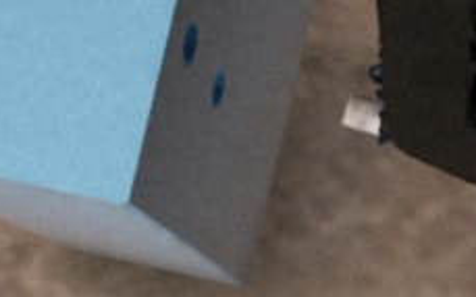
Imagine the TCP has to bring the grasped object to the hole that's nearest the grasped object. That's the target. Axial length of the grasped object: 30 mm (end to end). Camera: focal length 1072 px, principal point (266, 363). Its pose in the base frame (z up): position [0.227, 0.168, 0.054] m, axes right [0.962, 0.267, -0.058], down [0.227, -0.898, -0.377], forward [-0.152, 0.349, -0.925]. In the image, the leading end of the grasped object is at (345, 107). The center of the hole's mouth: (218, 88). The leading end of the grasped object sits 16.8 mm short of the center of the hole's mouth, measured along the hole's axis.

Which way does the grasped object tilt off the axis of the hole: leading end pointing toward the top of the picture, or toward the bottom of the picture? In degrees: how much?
up, 5°
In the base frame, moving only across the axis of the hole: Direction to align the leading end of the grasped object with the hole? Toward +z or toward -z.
+z
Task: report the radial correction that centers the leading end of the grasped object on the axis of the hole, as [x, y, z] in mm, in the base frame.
[0.0, -1.8, 1.3]
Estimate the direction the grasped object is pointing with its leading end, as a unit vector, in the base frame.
[-0.99, 0.00, 0.16]
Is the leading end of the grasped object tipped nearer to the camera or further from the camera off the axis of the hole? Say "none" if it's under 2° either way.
nearer
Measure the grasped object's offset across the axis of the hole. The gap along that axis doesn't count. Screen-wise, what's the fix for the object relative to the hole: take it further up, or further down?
Take it further down on the screen.
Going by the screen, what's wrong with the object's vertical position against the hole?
It's high
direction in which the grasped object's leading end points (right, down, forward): [-0.96, -0.29, 0.00]
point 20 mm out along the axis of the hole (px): (366, 118)
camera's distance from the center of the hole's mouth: 14.6 cm
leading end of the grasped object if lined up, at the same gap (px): (342, 113)
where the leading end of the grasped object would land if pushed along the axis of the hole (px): (223, 83)
